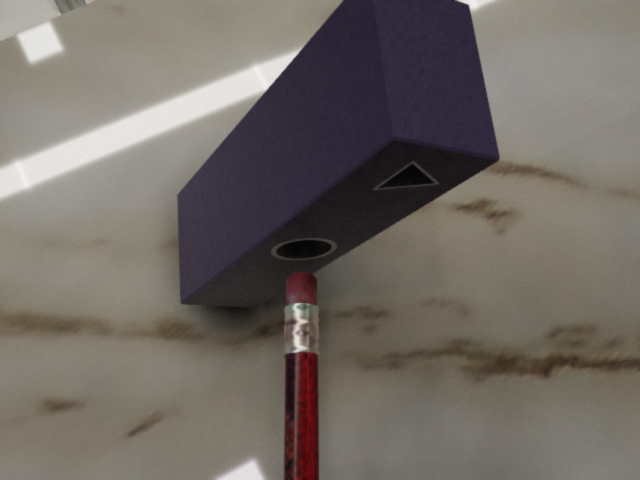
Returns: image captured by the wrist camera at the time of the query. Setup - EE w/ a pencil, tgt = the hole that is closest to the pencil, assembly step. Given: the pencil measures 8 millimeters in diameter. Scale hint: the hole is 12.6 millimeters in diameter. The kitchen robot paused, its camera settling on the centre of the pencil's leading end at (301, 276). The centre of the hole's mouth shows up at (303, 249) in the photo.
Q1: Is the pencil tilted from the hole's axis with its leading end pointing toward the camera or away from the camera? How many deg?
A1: Away, 5 degrees

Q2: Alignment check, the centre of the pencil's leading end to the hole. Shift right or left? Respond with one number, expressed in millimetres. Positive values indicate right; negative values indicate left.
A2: +1

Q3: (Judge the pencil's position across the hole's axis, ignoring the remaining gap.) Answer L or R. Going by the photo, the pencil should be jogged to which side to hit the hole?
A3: R

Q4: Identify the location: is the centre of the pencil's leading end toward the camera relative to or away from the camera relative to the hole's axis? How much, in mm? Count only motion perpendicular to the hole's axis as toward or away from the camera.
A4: Away, 8 mm

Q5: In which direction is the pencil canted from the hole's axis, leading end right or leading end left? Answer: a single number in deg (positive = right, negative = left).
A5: +5

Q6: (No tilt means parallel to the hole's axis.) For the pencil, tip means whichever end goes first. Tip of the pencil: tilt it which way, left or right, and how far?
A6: 5° to the left
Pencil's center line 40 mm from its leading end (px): (301, 451)
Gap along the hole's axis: 4 mm
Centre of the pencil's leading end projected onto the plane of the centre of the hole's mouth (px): (300, 260)
